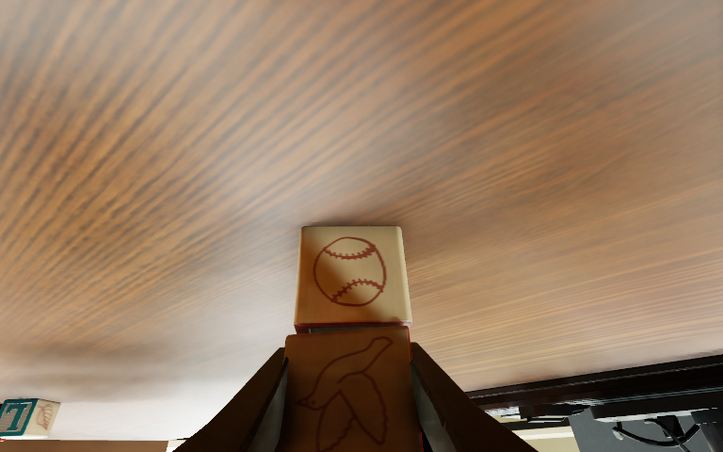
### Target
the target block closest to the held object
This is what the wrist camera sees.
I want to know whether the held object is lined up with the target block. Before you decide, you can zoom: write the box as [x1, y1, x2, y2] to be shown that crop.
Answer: [270, 212, 510, 452]
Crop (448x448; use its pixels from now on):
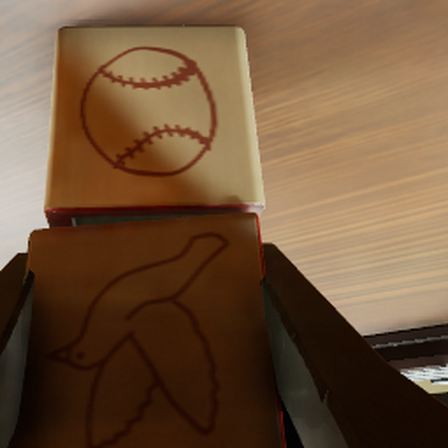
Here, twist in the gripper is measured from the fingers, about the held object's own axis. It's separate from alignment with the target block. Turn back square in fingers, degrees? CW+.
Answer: +8°
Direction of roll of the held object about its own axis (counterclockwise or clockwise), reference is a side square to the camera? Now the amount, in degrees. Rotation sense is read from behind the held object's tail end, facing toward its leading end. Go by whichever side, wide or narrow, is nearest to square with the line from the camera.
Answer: counterclockwise, 8°
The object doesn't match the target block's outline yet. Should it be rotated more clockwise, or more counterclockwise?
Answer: It should be rotated more clockwise.
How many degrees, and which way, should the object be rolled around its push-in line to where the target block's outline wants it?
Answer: 10° clockwise.
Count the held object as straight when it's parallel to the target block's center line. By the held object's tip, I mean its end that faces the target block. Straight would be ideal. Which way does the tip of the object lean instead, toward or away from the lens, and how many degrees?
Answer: Away from the lens, 7°
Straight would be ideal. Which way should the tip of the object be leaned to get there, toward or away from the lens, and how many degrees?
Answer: Toward the lens, 7°
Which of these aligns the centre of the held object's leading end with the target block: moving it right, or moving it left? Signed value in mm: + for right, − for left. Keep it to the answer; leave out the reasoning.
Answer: -0.6
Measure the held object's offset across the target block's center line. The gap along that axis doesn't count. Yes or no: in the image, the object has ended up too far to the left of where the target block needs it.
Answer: No
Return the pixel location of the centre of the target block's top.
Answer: [152, 239]
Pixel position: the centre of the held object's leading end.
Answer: [157, 257]
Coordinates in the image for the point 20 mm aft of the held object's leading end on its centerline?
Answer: [159, 410]
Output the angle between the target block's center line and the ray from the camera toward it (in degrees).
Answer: 74°
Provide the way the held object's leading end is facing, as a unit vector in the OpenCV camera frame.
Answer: [-0.03, -0.76, 0.65]
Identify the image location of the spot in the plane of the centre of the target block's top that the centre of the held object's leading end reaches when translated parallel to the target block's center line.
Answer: [157, 240]
